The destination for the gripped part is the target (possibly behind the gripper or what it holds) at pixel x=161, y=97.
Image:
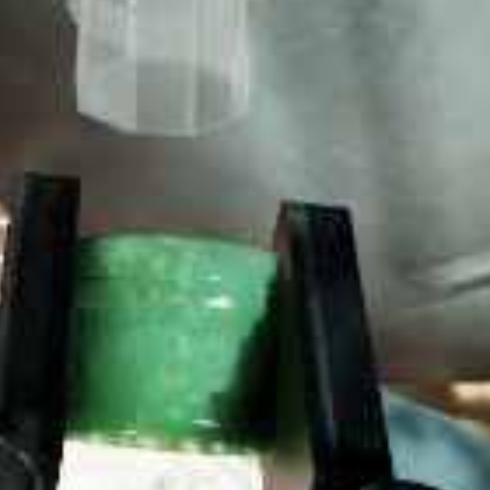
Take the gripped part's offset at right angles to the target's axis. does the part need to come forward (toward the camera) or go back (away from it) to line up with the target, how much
forward, 2 mm
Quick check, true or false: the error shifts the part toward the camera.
False
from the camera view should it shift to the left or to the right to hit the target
to the left
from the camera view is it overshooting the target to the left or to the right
to the right
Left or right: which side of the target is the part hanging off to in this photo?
right
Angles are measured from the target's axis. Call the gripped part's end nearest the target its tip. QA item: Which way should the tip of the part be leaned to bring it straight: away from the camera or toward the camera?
The tip should be leaned 10° away from the camera.
